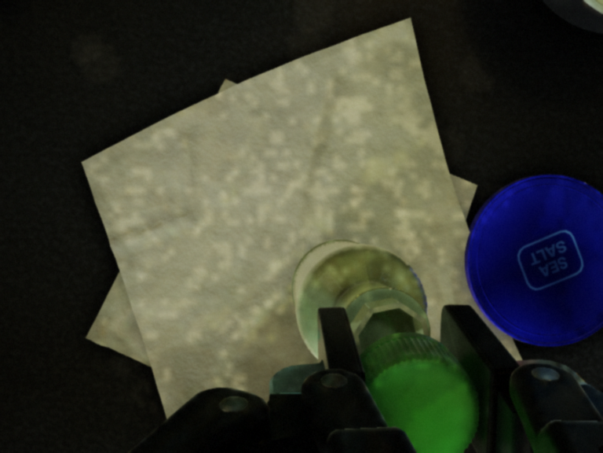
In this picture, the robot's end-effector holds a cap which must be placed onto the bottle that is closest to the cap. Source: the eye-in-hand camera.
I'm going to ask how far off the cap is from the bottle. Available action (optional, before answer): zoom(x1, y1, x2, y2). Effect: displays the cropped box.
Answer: zoom(250, 233, 470, 453)
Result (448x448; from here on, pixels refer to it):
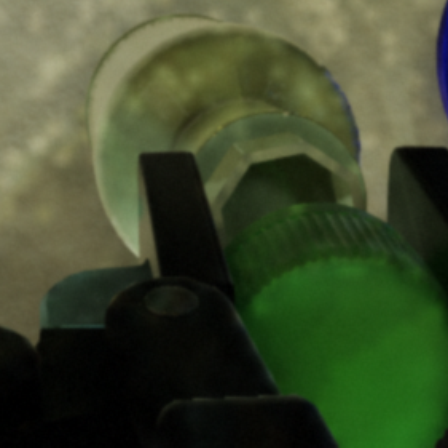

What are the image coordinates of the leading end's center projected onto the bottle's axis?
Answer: (328, 260)

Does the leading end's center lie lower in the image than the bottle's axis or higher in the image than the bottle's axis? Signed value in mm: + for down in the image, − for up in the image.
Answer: 6

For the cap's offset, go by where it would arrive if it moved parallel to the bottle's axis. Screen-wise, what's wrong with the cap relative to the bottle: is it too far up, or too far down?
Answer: It's too far down on the screen.

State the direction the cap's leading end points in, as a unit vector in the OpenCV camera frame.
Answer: [-0.04, -0.15, 0.99]

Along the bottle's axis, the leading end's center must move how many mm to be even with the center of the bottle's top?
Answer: Hard to tell when looking along the axis: probably 20 to 40 mm. A side view would settle it.

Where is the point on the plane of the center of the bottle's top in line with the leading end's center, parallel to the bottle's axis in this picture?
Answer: (279, 270)

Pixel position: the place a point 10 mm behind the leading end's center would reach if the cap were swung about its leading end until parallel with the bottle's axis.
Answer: (334, 336)

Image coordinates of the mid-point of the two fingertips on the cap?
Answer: (290, 219)

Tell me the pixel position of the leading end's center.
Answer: (315, 314)

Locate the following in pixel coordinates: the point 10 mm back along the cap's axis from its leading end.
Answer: (334, 351)

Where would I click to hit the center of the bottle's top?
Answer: (290, 223)

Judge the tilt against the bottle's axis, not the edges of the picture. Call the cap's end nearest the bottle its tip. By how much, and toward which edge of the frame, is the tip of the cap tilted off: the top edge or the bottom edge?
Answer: 8.8° toward the top edge

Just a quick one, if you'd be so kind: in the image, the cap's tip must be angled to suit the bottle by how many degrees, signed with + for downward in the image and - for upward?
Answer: +8.8°
